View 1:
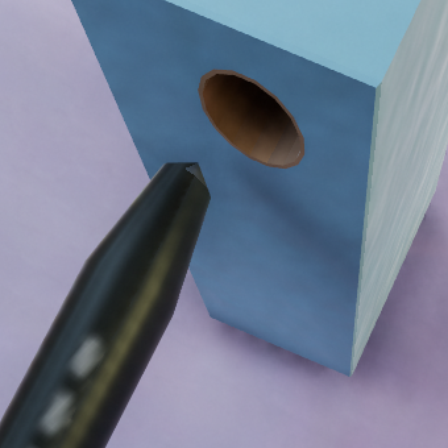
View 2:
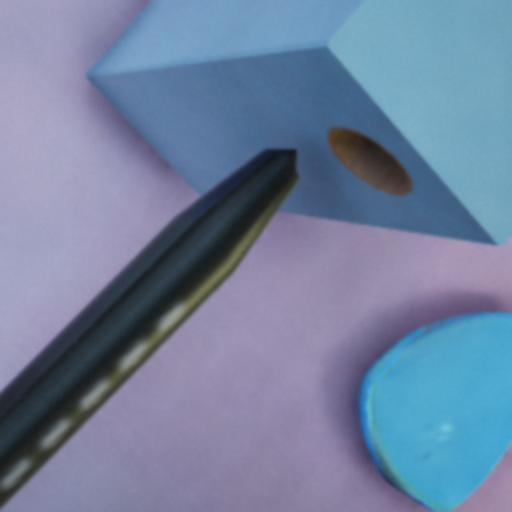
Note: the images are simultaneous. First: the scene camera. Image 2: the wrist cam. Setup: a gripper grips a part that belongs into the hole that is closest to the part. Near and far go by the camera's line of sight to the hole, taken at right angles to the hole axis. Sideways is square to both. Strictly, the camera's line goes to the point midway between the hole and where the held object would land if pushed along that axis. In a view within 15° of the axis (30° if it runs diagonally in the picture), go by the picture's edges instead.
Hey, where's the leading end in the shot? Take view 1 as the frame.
[197, 162]
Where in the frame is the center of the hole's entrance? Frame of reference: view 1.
[252, 122]
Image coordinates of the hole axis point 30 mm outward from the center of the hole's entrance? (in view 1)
[128, 364]
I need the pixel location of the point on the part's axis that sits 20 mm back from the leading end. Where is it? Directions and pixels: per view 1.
[118, 312]
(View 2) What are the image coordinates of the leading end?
[296, 149]
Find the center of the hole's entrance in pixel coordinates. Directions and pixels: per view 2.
[368, 161]
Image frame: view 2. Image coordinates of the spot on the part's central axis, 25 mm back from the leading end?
[157, 290]
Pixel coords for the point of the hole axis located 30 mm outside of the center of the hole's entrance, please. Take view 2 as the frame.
[208, 343]
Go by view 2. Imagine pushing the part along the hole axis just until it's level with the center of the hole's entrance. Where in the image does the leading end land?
[315, 127]
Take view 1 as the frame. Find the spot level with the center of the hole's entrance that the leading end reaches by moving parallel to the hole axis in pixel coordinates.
[211, 136]
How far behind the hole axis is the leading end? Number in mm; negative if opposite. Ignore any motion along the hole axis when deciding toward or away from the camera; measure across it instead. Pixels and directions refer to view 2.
2.5
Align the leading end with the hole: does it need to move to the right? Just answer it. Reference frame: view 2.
yes
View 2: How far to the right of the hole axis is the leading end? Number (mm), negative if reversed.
-7.7
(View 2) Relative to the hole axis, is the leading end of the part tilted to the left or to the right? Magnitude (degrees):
3 degrees right
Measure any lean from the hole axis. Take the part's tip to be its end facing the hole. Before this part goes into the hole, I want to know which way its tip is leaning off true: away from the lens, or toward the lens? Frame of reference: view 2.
Toward the lens
